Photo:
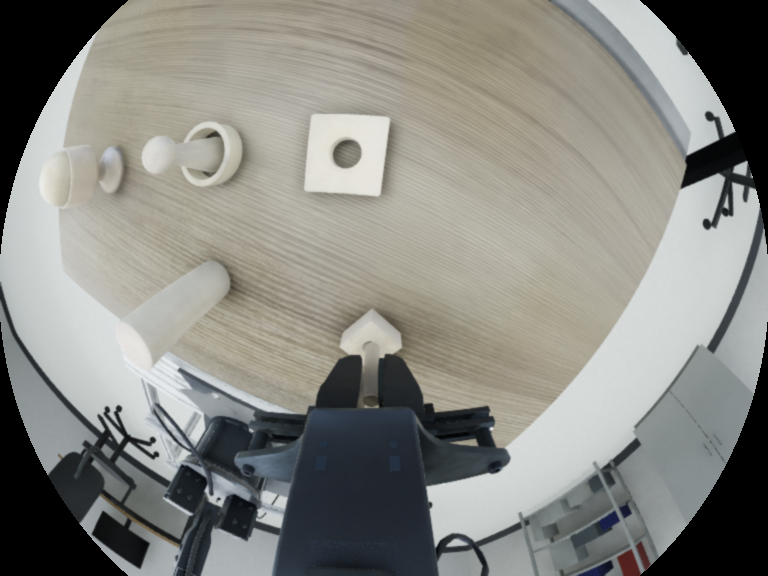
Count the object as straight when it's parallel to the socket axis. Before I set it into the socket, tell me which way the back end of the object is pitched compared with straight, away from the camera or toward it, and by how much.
Toward the camera by 3.2°

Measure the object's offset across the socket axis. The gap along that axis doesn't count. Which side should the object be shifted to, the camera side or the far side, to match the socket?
The far side, 7.0 mm.

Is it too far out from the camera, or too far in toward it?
Too far in toward the camera, 7.0 mm.

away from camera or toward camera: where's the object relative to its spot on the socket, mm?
toward camera, 7.0 mm

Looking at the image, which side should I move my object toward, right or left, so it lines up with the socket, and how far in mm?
Left, 1.6 mm

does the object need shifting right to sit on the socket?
no
